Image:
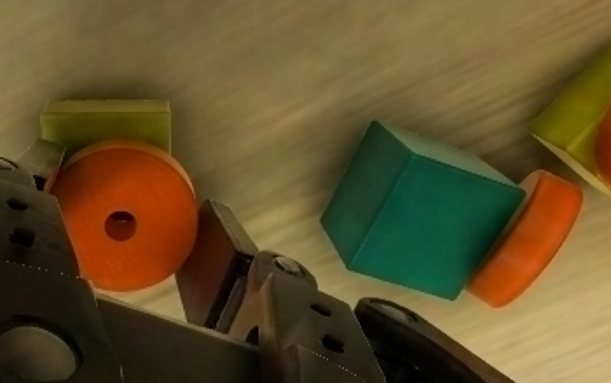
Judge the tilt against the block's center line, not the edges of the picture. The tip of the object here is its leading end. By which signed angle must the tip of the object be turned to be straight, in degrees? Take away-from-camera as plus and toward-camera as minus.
-5°

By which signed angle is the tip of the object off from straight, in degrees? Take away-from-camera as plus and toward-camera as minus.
+5°

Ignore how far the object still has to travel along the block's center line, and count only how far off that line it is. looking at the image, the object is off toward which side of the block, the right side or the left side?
the right side

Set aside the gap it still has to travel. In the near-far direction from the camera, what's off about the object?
It's too far from the camera.

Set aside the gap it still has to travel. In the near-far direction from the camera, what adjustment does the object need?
Move it nearer the camera.
